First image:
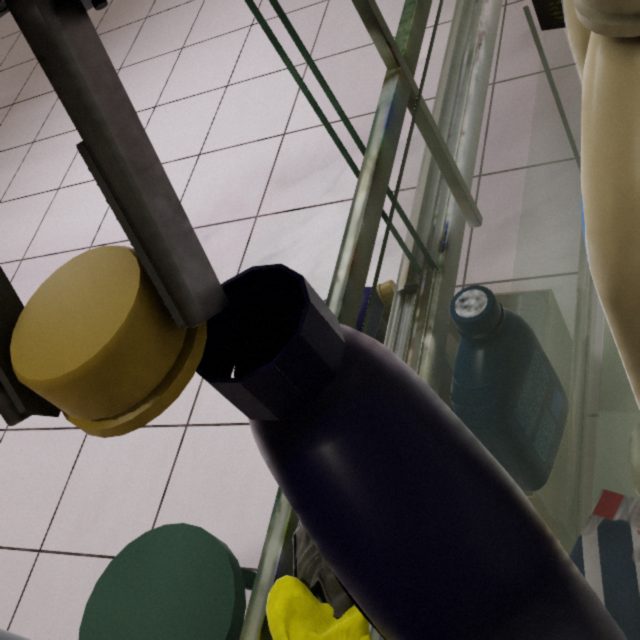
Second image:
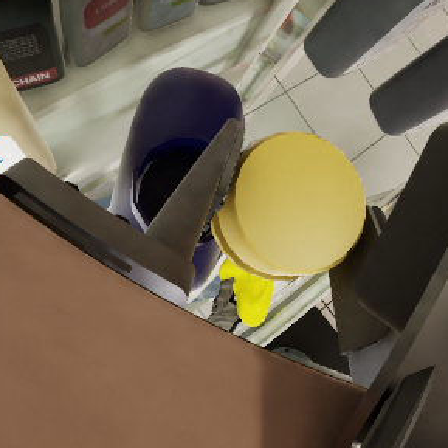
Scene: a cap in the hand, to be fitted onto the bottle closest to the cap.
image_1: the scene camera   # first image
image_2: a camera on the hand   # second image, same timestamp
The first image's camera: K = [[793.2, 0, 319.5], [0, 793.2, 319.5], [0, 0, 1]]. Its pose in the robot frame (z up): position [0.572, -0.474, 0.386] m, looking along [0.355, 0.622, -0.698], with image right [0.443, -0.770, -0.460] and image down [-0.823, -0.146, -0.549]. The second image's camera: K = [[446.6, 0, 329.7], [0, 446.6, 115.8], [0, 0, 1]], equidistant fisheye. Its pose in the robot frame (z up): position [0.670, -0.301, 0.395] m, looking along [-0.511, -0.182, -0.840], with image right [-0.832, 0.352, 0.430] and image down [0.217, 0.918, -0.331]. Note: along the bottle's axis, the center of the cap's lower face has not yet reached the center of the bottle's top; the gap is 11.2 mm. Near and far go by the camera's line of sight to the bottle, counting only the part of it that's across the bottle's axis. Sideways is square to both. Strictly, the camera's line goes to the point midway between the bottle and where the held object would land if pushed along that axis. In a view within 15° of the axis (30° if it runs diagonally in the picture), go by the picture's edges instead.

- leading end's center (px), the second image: [275, 212]
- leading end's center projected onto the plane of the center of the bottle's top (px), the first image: [160, 381]
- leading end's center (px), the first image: [135, 360]
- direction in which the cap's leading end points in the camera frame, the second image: [-0.43, 0.34, 0.84]
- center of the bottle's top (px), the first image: [246, 320]
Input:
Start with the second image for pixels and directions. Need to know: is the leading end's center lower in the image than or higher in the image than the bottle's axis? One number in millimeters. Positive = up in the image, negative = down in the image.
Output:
-7.2
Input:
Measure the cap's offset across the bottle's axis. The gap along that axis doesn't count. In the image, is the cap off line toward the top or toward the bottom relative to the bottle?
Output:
Toward the bottom
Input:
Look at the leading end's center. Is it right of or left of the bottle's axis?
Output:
right
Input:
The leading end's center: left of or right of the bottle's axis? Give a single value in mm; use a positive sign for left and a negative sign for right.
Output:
-28.7
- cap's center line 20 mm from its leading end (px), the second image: [297, 202]
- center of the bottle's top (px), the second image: [187, 188]
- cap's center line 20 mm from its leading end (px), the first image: [86, 320]
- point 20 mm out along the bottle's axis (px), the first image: [205, 278]
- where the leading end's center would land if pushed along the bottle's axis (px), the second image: [265, 216]
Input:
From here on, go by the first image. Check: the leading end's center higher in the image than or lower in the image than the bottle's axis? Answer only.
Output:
lower
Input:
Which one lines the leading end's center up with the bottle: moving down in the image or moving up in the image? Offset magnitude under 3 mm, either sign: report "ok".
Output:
up
